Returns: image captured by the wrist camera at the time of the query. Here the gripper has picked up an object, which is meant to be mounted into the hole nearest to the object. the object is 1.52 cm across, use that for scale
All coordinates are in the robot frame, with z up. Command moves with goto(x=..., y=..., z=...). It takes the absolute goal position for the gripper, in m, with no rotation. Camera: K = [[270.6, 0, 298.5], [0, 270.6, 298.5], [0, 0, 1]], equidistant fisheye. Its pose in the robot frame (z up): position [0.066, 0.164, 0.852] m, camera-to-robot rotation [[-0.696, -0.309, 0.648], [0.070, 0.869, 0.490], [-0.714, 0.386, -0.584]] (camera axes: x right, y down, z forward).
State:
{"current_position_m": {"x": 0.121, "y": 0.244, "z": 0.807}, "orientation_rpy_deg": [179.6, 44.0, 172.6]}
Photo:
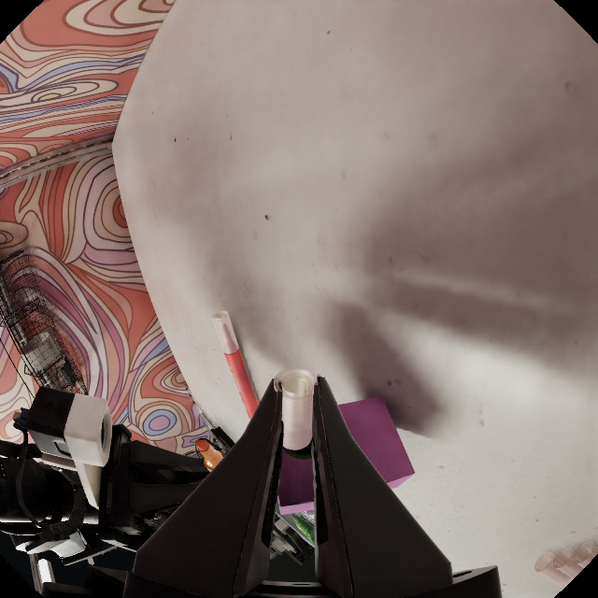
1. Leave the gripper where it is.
goto(x=0.121, y=0.244, z=0.807)
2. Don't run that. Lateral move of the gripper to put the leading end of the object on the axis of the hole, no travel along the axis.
goto(x=0.118, y=0.244, z=0.804)
